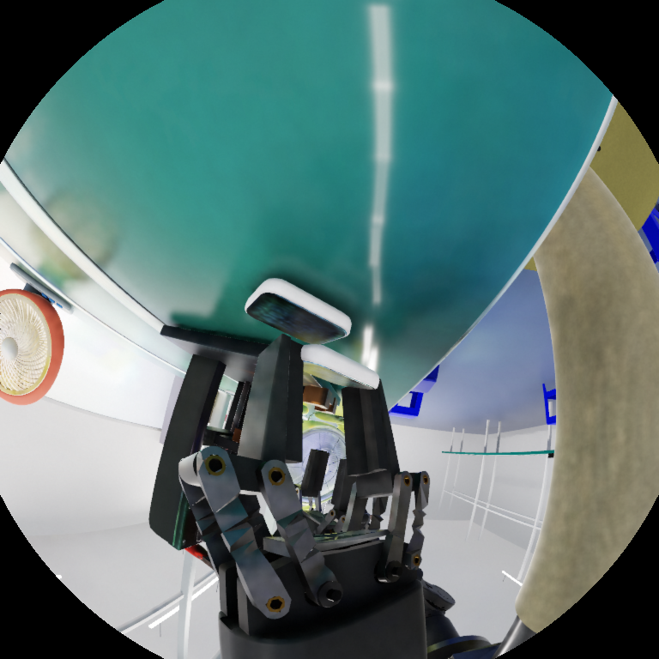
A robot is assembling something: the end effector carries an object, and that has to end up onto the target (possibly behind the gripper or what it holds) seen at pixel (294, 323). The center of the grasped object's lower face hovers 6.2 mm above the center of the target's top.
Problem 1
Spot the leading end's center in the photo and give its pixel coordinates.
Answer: (333,357)

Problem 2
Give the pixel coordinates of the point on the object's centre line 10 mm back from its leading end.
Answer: (328,375)

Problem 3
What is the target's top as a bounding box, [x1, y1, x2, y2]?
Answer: [245, 292, 348, 345]

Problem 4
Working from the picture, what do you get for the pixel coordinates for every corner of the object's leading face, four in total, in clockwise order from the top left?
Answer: (288,343), (320,340), (379,370), (343,368)

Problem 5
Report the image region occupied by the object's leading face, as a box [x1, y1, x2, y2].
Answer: [288, 340, 379, 370]

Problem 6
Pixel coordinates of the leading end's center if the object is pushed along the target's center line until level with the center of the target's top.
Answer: (336,346)

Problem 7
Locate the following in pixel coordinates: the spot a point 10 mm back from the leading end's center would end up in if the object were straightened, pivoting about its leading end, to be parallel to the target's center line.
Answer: (329,374)

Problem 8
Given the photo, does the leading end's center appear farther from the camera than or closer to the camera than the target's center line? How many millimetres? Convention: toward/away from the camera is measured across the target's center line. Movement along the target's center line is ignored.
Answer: 15.9 mm farther

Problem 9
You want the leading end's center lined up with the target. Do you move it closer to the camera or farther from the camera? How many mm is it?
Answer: 15.9 mm closer

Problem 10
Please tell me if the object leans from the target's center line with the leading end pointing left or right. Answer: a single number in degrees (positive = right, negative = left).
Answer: 3

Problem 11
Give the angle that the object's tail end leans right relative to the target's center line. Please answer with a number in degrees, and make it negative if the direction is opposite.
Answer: -3

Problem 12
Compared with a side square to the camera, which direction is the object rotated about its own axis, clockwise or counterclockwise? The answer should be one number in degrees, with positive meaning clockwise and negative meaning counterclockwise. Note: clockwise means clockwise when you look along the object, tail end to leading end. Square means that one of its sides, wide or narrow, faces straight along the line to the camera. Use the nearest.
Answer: 36

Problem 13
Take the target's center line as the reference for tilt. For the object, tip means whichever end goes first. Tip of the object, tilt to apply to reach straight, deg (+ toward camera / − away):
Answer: -6°

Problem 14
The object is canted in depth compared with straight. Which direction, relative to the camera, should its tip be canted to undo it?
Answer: Away from the camera

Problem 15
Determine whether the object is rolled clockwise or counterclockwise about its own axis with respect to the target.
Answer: Clockwise

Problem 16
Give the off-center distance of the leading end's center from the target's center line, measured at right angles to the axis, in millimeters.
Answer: 28.6
